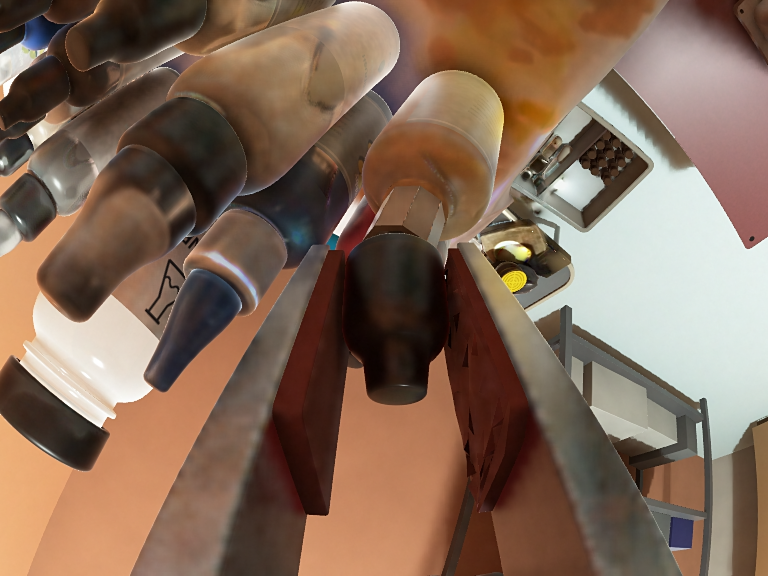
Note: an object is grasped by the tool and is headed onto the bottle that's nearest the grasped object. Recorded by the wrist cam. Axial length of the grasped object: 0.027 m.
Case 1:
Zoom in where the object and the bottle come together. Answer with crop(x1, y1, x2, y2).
crop(220, 140, 530, 450)
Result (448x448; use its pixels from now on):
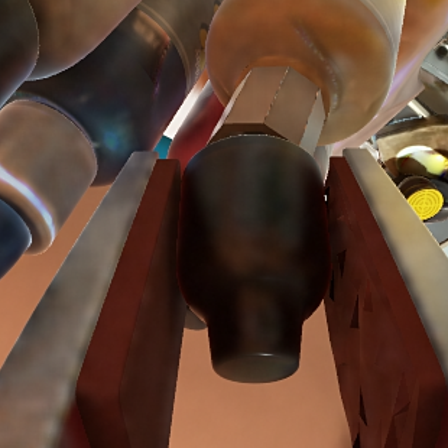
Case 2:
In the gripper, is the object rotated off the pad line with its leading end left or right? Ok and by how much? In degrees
right, 1°
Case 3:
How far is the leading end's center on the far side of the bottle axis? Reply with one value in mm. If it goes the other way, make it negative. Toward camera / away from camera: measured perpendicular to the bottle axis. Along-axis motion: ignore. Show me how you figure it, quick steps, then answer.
Leading end at [252, 183], bottle at [255, 162]
Gap along the axis ≈ 3.6 mm
Pushed straight on, it lands at [259, 165]
Its miss has a component of 1.5 px away from the camera
Scale that way ≈ 4.83 px/mm
Offset = 1.5 / 4.83 = 0.3 mm
Final answer: +0.3
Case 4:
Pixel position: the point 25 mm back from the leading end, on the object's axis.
[254, 353]
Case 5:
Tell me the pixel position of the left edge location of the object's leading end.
[182, 171]
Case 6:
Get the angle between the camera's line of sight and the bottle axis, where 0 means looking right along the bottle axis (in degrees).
47°
